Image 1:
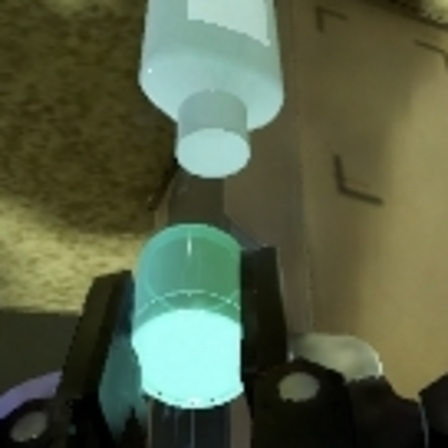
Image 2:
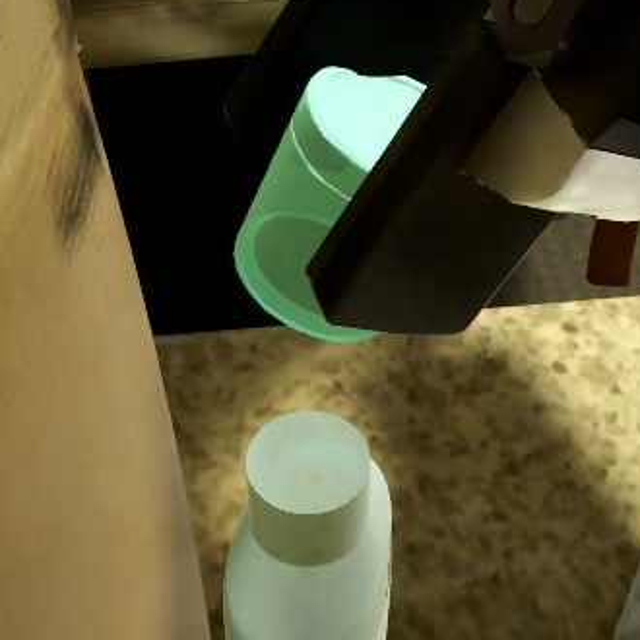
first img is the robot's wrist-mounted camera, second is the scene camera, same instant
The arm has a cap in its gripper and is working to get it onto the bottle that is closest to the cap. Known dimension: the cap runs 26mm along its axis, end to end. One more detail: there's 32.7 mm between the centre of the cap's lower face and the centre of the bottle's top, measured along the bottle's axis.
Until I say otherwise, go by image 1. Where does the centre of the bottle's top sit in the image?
(212, 154)
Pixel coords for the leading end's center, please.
(192, 268)
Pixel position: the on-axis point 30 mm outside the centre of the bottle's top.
(212, 262)
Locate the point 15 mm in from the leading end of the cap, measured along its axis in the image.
(192, 319)
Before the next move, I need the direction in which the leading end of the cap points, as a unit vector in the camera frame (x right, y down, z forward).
[0.05, -0.43, 0.90]
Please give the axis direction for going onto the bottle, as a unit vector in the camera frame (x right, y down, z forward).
[0.05, -0.72, 0.69]
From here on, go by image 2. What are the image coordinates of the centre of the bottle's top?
(308, 460)
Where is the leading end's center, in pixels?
(317, 275)
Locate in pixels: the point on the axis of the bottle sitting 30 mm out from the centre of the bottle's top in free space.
(309, 315)
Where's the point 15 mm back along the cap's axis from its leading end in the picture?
(363, 189)
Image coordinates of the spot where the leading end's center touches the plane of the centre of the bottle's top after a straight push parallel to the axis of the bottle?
(316, 435)
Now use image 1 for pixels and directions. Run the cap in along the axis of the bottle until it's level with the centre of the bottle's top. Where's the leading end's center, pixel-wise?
(195, 149)
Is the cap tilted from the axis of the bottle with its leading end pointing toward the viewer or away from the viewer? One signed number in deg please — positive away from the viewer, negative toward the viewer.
21
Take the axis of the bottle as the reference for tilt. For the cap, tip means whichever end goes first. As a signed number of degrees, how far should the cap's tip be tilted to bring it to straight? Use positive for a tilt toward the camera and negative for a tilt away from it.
+21°
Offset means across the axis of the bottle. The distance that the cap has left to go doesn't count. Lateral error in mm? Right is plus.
-4.1 mm
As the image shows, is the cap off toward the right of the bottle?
No
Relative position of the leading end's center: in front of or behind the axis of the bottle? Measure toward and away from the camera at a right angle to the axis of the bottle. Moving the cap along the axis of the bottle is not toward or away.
In front
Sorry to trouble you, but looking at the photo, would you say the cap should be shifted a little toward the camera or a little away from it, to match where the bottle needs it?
away
